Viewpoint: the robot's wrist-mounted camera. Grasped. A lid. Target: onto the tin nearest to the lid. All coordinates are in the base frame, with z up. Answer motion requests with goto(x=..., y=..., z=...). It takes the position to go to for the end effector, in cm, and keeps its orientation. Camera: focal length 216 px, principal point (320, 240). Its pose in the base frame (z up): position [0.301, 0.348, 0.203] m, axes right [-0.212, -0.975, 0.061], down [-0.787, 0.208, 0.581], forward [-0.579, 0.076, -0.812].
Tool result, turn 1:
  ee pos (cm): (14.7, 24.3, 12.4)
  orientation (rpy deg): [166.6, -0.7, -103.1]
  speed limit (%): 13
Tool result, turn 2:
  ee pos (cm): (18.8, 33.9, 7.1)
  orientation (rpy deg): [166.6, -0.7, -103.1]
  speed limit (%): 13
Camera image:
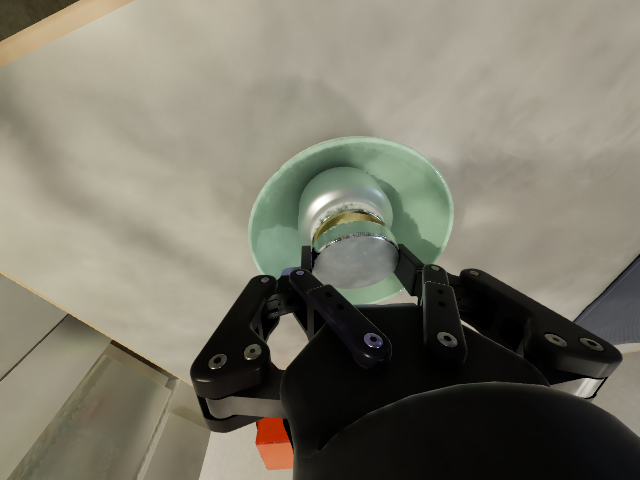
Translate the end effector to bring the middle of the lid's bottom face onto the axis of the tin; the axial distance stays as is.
goto(x=19.3, y=33.9, z=7.1)

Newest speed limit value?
13%

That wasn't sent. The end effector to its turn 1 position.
goto(x=14.7, y=24.3, z=12.4)
